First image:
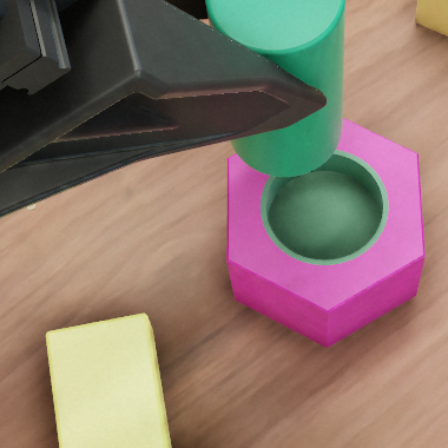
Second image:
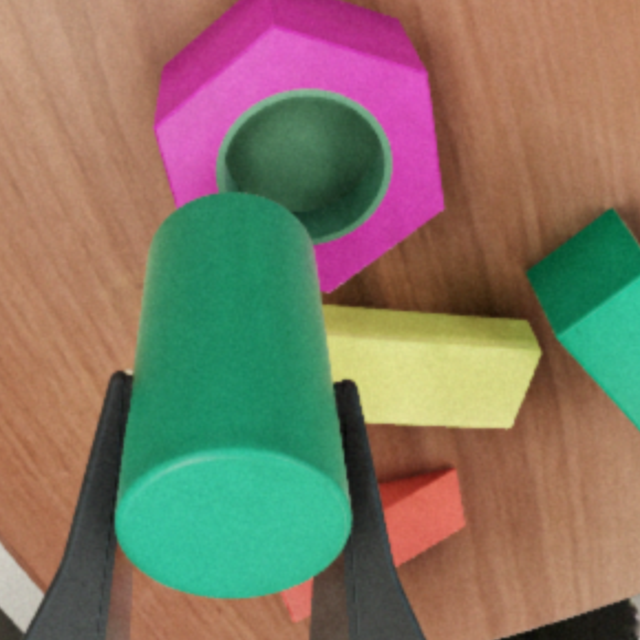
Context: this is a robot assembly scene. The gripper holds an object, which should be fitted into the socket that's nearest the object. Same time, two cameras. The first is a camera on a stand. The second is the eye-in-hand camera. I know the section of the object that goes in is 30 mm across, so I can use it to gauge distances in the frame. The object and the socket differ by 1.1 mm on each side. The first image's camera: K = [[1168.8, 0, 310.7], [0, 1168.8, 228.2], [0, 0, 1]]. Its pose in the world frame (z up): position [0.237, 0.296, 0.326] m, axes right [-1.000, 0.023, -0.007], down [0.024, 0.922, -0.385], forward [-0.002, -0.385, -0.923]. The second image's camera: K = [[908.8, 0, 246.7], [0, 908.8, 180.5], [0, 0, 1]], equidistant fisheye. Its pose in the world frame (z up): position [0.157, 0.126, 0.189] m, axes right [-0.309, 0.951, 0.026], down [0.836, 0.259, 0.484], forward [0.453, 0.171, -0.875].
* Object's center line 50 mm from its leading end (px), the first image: (281, 20)
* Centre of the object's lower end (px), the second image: (231, 263)
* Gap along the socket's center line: 2.35 cm
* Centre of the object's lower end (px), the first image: (285, 126)
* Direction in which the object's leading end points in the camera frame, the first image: [0.00, 0.39, 0.92]
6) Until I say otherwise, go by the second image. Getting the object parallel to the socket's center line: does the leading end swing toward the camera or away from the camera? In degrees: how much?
Toward, 1°
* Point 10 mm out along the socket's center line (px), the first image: (324, 190)
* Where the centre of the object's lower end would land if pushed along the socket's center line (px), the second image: (230, 197)
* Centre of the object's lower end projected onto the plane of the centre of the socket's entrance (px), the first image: (287, 166)
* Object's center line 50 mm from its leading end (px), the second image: (235, 468)
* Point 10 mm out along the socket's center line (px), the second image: (308, 196)
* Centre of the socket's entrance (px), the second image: (304, 171)
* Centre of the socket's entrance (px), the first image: (324, 205)
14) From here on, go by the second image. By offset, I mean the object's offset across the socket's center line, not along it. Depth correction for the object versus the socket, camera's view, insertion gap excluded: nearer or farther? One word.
nearer
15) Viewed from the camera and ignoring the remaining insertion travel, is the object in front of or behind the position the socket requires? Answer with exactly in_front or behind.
behind
